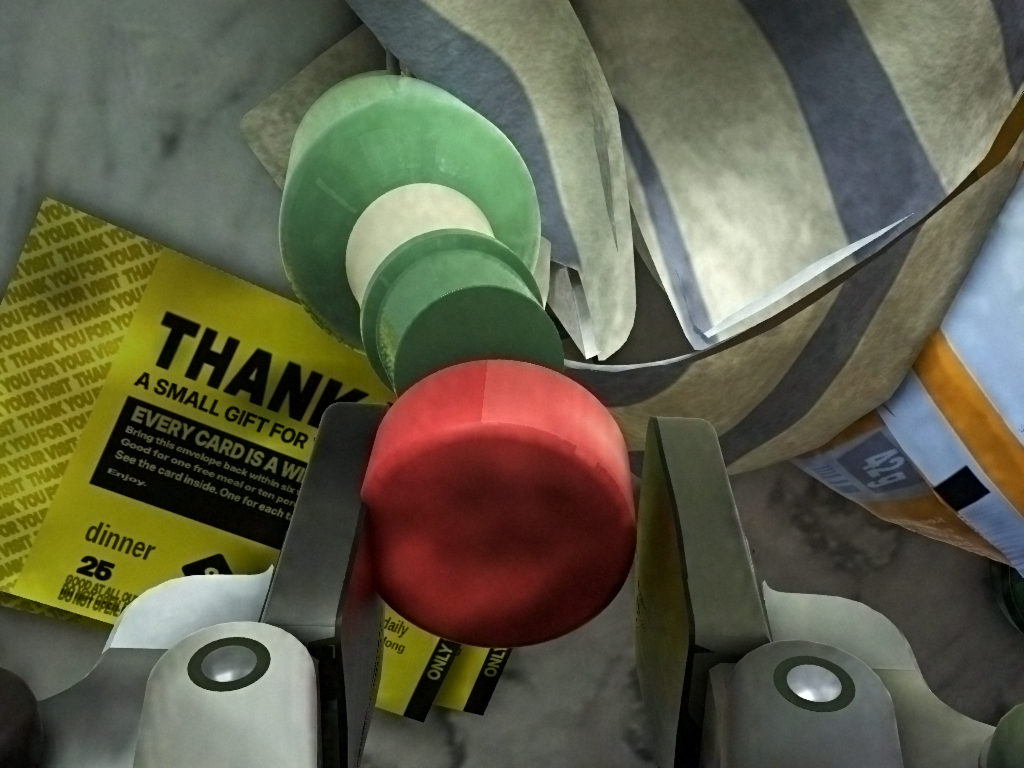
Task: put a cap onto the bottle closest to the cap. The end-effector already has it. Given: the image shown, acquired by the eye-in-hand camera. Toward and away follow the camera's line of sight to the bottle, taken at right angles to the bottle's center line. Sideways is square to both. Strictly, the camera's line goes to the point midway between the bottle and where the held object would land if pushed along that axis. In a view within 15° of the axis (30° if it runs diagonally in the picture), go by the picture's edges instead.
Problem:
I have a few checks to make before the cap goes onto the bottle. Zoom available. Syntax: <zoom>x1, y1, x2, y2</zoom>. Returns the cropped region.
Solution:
<zoom>180, 50, 730, 600</zoom>
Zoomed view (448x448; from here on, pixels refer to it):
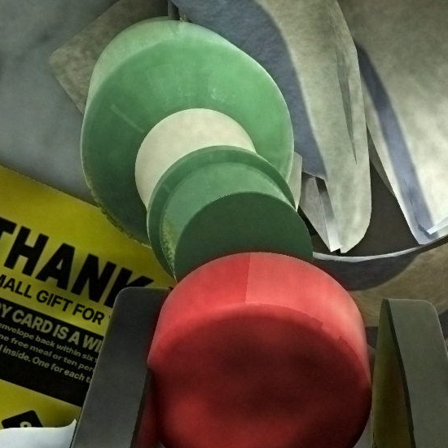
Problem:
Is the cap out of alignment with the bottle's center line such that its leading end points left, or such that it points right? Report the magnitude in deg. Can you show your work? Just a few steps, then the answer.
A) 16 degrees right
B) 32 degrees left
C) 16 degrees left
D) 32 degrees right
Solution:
Leading end at (260, 343)
10 mm back along its center line: (257, 389)
If it were straight, that would be at (279, 378)
The difference has a component of 24.1 px left
At about 8.67 px/mm, that's 24.1 / 8.67 = 2.8 mm
Its tail end leans asin(2.8 / 10) = 16° that way, so its leading end points right
Final answer: A
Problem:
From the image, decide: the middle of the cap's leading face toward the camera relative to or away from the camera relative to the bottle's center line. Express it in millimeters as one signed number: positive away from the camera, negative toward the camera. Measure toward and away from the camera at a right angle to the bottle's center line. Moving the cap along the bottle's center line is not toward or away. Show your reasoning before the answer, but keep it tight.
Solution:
Leading end at (260, 343), bottle at (244, 260)
Gap along the axis ≈ 24.0 mm
Pushed straight on, it lands at (226, 278)
Its miss has a component of 6.5 px away from the camera
Scale that way ≈ 6.31 px/mm
Offset = 6.5 / 6.31 = 1.0 mm
Final answer: +1.0
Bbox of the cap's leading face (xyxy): [156, 251, 366, 427]
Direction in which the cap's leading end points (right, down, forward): [0.03, -0.46, 0.89]
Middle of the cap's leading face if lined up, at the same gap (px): (282, 322)
